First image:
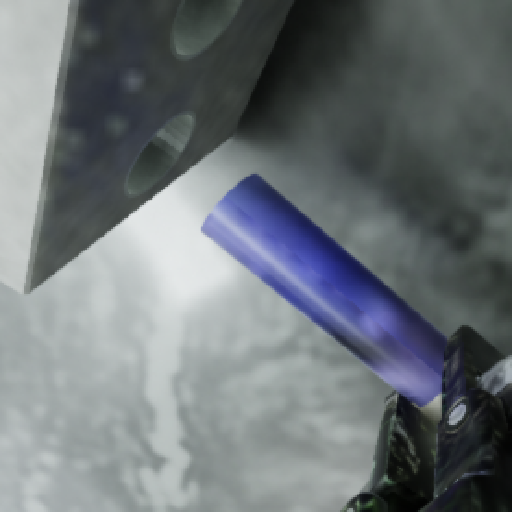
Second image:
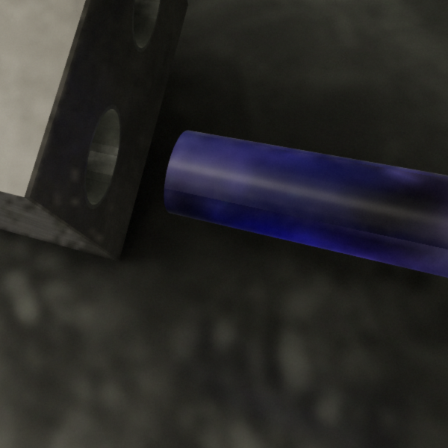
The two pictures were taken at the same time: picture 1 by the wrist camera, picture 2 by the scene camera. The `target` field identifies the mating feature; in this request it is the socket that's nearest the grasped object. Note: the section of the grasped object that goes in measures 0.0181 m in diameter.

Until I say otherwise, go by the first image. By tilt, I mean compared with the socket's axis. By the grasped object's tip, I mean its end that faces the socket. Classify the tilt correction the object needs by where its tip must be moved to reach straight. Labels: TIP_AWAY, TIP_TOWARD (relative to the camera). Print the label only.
TIP_TOWARD
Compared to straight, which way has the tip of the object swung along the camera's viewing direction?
Away from the camera
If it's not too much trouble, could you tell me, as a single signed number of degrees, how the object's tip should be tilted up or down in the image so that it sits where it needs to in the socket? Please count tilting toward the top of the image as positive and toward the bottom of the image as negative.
-4°
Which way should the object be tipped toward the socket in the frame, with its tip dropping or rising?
dropping
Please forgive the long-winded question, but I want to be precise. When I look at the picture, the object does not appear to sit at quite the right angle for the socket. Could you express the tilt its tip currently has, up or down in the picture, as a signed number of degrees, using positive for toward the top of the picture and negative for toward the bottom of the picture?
+4°
